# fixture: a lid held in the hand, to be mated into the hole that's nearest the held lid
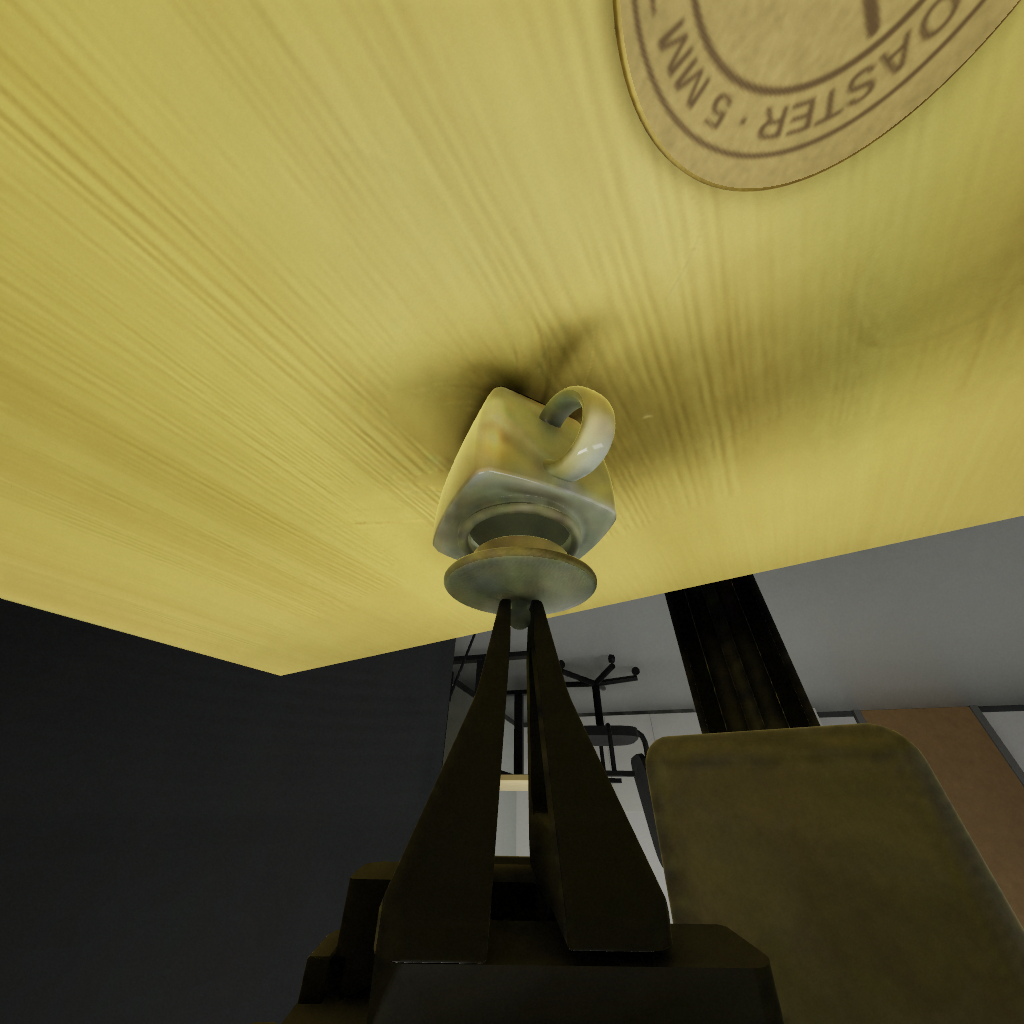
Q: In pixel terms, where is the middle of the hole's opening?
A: (519, 546)
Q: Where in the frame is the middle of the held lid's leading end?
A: (520, 559)
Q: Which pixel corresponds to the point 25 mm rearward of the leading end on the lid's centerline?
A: (519, 623)
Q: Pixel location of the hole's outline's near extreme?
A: (519, 513)
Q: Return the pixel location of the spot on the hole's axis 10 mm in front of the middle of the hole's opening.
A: (519, 569)
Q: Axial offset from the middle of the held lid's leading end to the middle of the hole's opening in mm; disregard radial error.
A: 4.5 mm
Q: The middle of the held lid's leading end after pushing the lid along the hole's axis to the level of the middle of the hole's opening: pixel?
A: (520, 549)
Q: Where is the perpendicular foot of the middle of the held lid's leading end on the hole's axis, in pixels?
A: (519, 556)
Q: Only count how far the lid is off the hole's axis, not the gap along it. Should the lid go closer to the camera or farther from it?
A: Closer
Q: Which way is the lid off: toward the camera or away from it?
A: Away from the camera, 1.7 mm.
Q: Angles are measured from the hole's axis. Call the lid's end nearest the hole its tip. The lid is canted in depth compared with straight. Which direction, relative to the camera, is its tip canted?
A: Toward the camera
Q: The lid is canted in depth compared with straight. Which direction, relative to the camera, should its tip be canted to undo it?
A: Away from the camera
